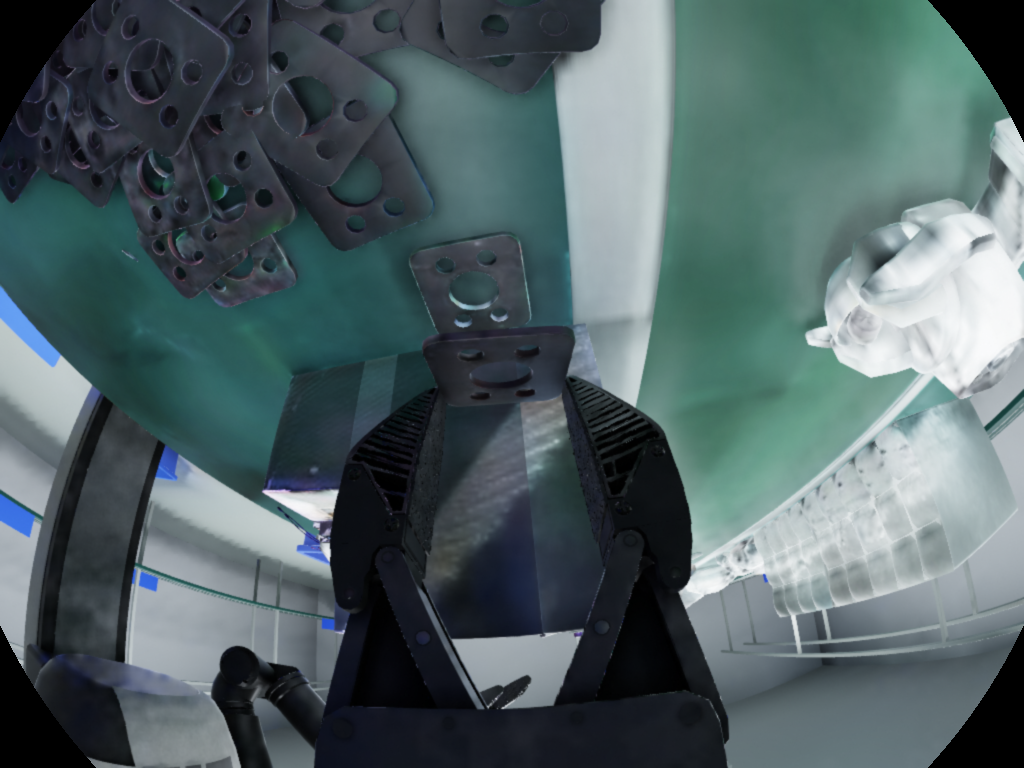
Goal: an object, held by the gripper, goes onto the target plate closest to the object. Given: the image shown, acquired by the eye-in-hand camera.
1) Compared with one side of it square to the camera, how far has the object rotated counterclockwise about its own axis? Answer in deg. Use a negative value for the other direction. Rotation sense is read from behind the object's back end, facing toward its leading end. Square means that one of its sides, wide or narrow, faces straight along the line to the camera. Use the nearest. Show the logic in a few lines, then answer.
Across its leading end, its midline runs from (434, 374) to (567, 365)
Square to the camera, that would run from (434, 374) to (567, 365)
So it's rolled about 0°
So: 0

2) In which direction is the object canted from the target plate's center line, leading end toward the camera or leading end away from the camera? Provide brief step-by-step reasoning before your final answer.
If it were straight, the object would be seen about 51° from end-on
It's seen about 64° from end-on
Its back end leans 64 - 51 = 13° away from the camera, so its leading end points toward the camera
So: toward

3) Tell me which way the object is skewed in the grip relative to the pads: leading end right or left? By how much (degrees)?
Hard to tell from this view: somewhere between 18 deg left and 12 deg right. A closer look or another angle would help.

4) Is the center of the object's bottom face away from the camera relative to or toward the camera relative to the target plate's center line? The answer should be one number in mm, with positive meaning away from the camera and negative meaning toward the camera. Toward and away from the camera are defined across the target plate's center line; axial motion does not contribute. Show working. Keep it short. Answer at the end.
Leading end at (500, 369), target plate at (474, 291)
Gap along the axis ≈ 54.0 mm
Pushed straight on, it lands at (494, 281)
Its miss has a component of 9.1 px toward the camera
Scale that way ≈ 1.59 px/mm
Offset = 9.1 / 1.59 = 5.7 mm
So: -5.7

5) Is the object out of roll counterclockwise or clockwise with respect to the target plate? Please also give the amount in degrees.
7 deg clockwise

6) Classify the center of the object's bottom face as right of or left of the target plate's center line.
right

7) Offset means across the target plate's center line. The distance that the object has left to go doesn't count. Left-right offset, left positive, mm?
-10.1 mm

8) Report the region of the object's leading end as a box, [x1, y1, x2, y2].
[417, 324, 577, 401]

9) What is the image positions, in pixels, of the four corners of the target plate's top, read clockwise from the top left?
(404, 253), (519, 231), (533, 325), (439, 340)
